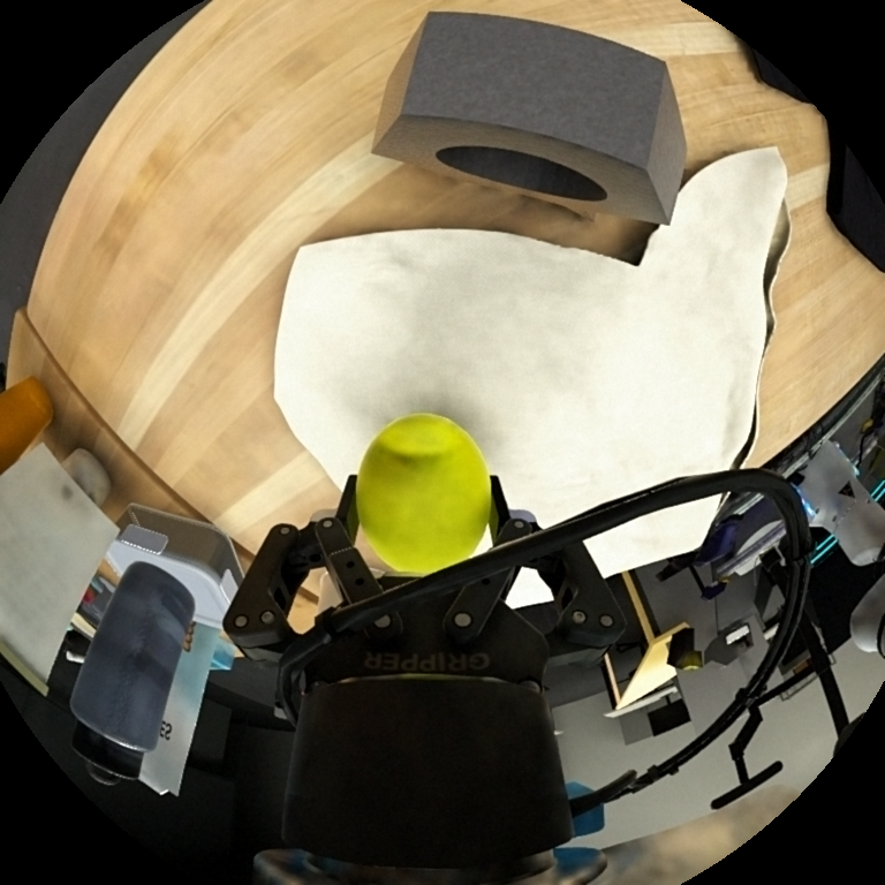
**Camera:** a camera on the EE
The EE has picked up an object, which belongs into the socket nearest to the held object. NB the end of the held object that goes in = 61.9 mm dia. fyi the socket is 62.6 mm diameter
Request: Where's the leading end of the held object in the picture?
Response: (421, 424)
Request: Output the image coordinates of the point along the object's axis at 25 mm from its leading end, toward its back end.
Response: (422, 465)
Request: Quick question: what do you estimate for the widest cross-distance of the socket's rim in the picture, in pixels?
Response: 177
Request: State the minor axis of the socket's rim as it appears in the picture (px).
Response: 35
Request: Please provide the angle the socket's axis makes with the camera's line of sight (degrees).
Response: 78
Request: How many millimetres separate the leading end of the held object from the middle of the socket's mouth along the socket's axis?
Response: 108 mm
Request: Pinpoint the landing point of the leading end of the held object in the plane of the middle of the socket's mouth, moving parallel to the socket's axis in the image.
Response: (475, 159)
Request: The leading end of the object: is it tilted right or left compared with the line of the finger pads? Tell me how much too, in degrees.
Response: 1° left
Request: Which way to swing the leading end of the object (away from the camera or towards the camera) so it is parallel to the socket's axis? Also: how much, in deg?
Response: 7° away
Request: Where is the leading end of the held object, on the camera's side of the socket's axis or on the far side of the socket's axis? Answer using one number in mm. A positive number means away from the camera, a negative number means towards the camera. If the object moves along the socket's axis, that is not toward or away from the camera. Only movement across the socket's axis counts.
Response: -7
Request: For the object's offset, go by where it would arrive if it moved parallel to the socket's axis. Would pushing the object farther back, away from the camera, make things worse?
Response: No
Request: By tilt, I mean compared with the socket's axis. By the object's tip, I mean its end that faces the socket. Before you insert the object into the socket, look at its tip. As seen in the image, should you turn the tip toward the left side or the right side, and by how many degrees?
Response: The right side, 9 degrees
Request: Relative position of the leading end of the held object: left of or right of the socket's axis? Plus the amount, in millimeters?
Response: 17 mm left
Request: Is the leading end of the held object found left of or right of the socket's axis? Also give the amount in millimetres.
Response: 17 mm left
